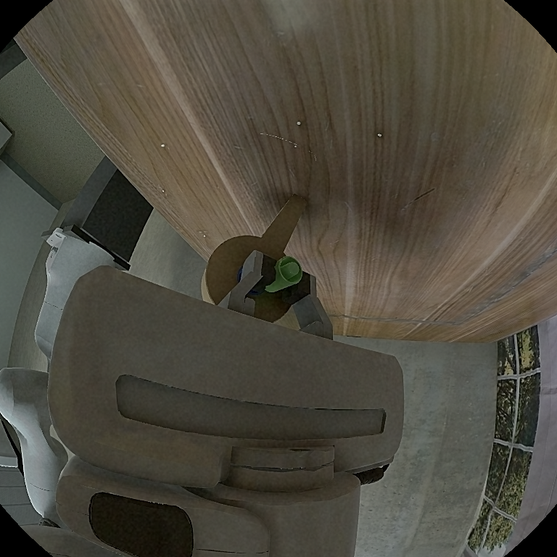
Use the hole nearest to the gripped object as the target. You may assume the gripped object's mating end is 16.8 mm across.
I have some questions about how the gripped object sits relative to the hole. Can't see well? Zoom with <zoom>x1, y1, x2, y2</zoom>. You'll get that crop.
<zoom>210, 230, 310, 330</zoom>
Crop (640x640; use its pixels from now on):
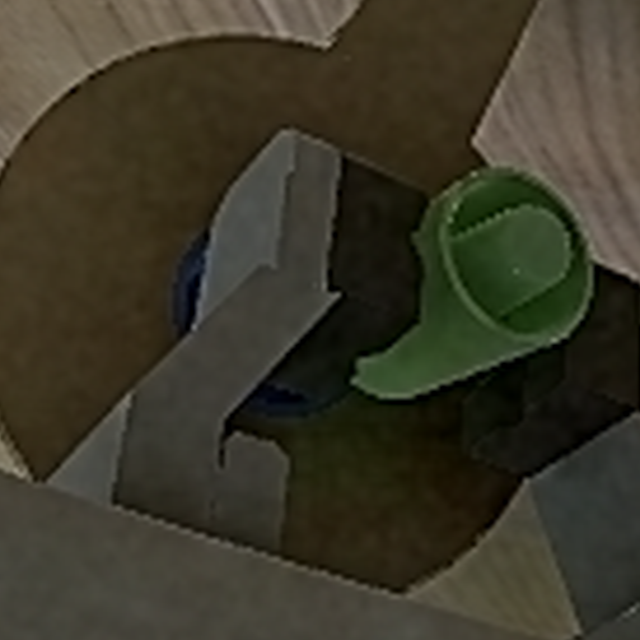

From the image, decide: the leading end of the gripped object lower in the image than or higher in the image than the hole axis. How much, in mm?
Lower, 2.4 mm

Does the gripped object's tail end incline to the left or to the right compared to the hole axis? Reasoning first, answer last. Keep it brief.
Leading end at (384, 326)
20 mm back along its center line: (495, 267)
If it were straight, that would be at (463, 267)
The difference has a component of 33.8 px to the right
At about 9.9 px/mm, that's 33.8 / 9.9 = 3.4 mm
Its tail end leans asin(3.4 / 20) = 10° that way, so its leading end points to the left
Answer: Right

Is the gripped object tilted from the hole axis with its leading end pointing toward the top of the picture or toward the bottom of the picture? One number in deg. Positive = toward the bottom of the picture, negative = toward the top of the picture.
2

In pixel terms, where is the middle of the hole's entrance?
(279, 310)

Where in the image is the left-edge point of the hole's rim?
(186, 299)

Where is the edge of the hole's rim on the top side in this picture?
(282, 222)

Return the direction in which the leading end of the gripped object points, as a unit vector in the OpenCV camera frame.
[-0.54, 0.29, 0.79]

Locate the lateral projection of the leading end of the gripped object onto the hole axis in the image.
(297, 293)
